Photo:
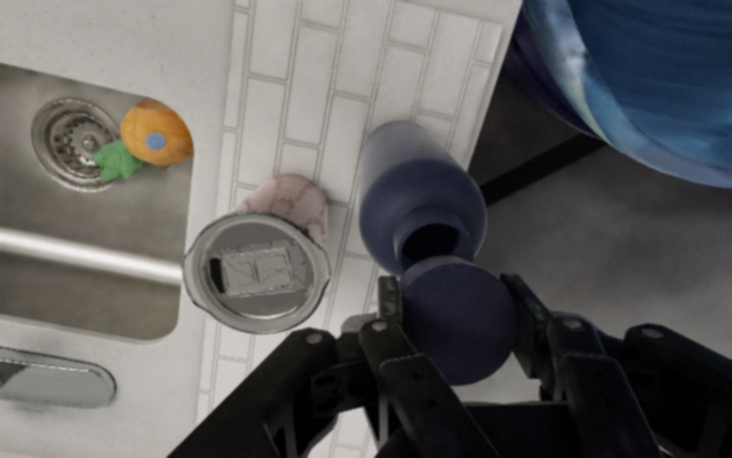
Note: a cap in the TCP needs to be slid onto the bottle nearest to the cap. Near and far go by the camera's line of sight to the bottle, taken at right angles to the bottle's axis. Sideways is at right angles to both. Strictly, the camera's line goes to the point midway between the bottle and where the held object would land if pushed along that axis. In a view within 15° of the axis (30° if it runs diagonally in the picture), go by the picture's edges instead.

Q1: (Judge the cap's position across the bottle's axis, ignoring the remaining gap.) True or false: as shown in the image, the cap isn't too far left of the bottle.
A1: False
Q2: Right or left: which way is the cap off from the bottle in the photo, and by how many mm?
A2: Left, 4 mm
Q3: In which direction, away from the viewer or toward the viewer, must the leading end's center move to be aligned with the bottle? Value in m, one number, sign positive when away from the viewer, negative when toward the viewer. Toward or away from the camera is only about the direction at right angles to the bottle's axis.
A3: -0.006
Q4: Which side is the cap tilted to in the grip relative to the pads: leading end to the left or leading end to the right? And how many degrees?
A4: 0°
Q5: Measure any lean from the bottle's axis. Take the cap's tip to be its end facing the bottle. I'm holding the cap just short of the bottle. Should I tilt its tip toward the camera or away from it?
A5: Toward the camera.
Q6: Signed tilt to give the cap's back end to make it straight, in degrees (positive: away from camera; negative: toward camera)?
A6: +17°
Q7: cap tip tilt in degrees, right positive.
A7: -6
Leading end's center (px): (443, 307)
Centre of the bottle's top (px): (435, 255)
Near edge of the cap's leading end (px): (424, 258)
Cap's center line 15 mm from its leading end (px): (450, 316)
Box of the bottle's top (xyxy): [396, 219, 474, 290]
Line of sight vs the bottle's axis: 26°
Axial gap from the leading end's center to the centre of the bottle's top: 0.034 m
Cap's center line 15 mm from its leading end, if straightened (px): (450, 328)
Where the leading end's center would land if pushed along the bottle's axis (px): (430, 269)
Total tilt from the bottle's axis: 18°
